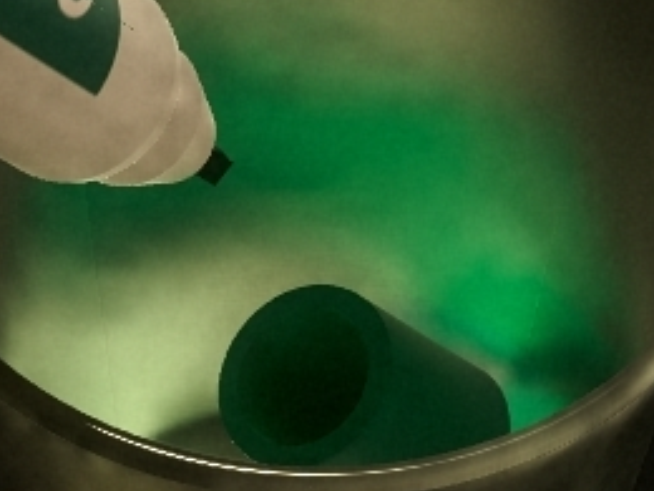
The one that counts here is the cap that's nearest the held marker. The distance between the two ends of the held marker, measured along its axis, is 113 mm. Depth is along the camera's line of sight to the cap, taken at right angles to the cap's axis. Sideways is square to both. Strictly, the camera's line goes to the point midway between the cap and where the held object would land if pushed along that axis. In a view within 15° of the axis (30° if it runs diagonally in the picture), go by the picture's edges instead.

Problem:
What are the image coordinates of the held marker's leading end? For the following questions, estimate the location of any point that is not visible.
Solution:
(211, 160)
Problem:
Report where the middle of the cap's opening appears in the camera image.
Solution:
(302, 375)
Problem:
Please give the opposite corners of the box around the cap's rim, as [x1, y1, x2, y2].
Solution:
[238, 305, 368, 446]
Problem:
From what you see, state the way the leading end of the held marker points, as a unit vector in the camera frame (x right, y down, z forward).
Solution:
[0.48, 0.26, 0.84]
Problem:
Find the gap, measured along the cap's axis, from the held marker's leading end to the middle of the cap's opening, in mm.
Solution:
29.0 mm
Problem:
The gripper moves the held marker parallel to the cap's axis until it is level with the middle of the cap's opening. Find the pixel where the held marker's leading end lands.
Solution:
(379, 286)
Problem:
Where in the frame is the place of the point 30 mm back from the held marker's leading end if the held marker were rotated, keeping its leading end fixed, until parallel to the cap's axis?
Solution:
(21, 18)
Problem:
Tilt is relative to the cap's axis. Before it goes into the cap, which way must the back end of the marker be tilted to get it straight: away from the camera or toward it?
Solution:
The back end must be tilted 3° away from the camera.
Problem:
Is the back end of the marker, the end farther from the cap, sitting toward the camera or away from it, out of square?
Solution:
Toward the camera
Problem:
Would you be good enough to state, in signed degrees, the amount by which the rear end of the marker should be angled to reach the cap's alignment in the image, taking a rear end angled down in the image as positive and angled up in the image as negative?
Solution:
-2°
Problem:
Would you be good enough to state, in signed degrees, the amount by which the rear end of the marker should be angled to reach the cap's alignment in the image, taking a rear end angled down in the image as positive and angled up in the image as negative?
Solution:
-2°
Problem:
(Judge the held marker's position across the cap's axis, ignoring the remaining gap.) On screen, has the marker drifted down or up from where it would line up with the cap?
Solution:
Up
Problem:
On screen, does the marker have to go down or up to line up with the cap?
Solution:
Down
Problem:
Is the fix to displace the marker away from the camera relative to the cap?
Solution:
Yes
